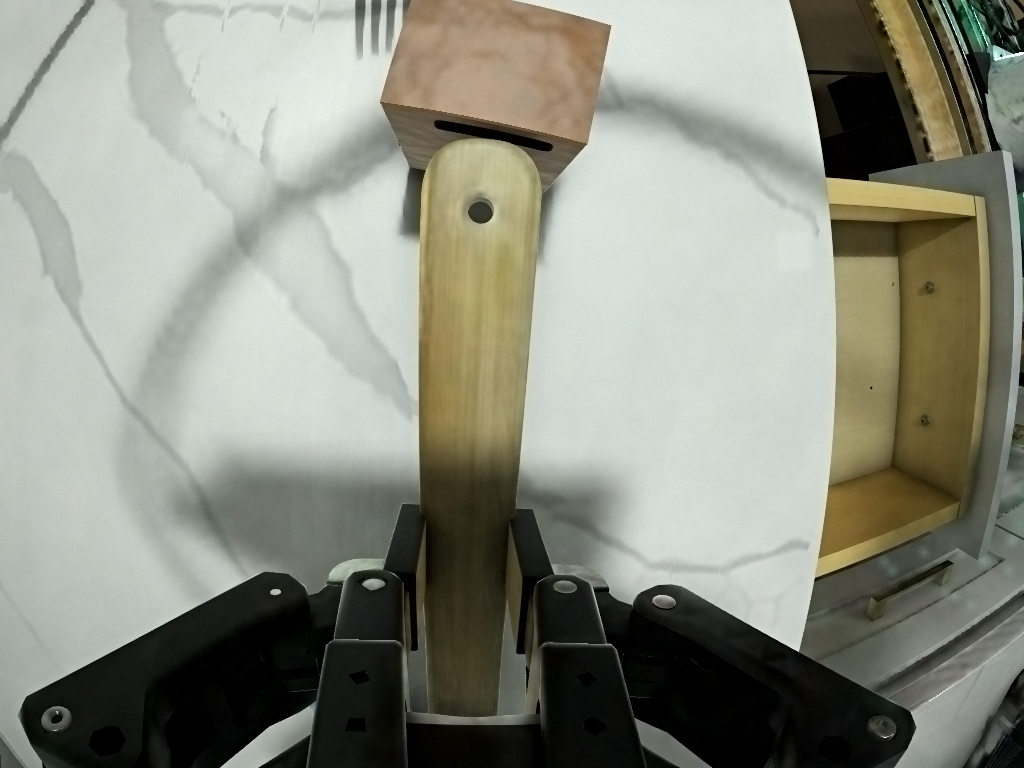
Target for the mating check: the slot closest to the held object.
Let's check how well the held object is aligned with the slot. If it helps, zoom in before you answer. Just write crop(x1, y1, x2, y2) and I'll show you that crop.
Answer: crop(110, 0, 650, 540)
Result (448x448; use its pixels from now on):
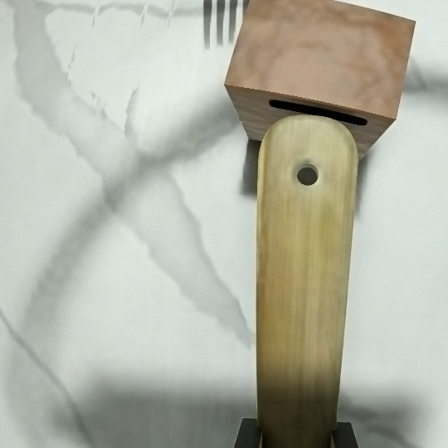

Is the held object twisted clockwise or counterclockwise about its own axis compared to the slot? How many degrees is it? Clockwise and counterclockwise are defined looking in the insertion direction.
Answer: 0°

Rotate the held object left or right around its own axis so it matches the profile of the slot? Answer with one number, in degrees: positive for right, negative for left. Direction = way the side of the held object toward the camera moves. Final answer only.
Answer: 0

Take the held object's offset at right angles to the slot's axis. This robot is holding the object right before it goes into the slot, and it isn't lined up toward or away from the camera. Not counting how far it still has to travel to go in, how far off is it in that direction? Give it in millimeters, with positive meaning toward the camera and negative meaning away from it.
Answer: +3.7 mm

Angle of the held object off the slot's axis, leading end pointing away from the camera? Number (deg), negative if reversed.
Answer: -1

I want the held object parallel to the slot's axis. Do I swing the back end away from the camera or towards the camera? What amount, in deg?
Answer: Towards, 1°

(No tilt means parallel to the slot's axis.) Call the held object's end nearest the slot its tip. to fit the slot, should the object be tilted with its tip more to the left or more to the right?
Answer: right

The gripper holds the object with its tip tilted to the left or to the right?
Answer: The tip is tilted to the left.

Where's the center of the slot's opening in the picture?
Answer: (318,112)

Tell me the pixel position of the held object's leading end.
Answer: (311,116)

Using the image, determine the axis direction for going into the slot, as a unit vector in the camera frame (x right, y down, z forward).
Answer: [0.21, -0.96, -0.17]

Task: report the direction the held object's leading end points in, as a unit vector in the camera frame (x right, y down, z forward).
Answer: [0.06, -0.98, -0.20]

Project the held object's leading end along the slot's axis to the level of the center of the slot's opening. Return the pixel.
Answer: (313,107)

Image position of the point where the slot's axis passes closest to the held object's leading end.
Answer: (316,120)
